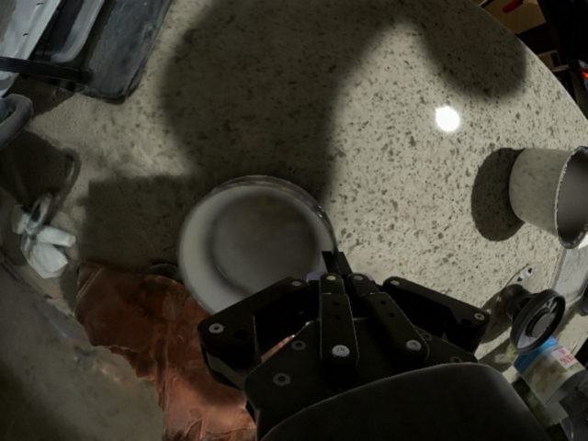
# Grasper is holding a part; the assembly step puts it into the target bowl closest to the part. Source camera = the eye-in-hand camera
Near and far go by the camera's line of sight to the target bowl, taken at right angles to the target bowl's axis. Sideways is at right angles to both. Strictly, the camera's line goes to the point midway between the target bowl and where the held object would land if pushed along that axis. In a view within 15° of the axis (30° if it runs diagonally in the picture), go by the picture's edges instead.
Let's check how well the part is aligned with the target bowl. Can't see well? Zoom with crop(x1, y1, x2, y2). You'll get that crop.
crop(120, 90, 410, 380)
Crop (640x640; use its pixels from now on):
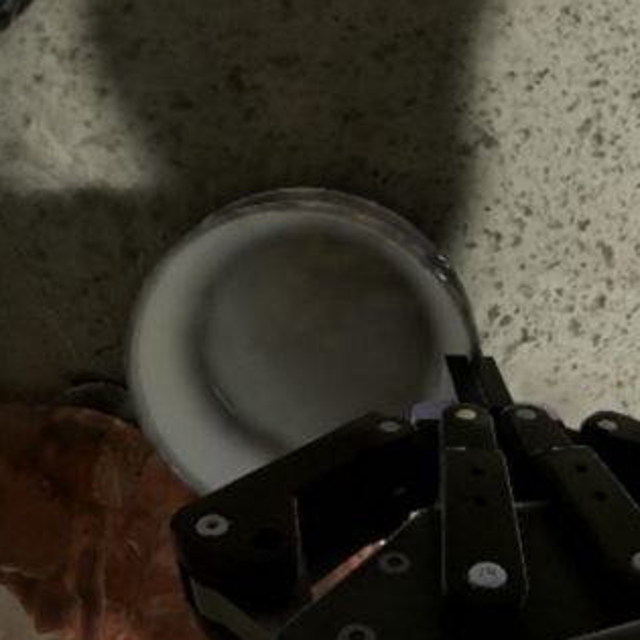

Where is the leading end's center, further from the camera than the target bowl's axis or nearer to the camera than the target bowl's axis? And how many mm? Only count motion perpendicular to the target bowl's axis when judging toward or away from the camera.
12.7 mm nearer

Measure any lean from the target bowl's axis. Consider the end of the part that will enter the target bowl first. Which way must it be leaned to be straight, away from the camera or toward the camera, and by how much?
Toward the camera, 2°

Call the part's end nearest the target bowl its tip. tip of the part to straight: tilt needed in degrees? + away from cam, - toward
-2°
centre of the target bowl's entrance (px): (305, 362)
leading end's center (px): (315, 343)
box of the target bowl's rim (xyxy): [154, 198, 468, 492]
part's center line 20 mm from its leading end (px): (307, 363)
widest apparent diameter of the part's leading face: 246 px
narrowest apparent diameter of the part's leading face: 227 px
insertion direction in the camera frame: [0.04, -0.28, 0.96]
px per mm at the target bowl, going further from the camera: 2.3
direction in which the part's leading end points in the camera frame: [0.03, -0.25, 0.97]
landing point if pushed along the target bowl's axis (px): (319, 335)
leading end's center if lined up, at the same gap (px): (302, 371)
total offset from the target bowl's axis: 12.7 mm
